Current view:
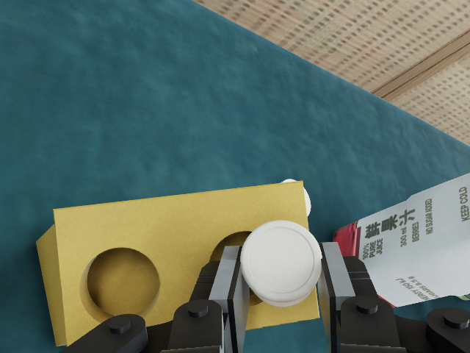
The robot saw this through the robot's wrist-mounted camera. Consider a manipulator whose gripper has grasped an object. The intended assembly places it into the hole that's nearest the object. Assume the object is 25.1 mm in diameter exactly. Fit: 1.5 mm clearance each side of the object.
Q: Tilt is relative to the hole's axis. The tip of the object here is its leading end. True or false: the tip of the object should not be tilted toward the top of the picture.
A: False
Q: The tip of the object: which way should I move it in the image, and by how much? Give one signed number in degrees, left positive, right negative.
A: 15.1°
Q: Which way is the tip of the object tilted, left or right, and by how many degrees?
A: Right, 15.1 degrees
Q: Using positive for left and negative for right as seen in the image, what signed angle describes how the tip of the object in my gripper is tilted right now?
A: -15.1°
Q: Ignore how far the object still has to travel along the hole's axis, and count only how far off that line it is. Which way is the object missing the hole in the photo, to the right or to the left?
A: It's missing it to the right.
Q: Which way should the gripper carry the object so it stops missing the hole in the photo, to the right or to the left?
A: It should carry it to the left.
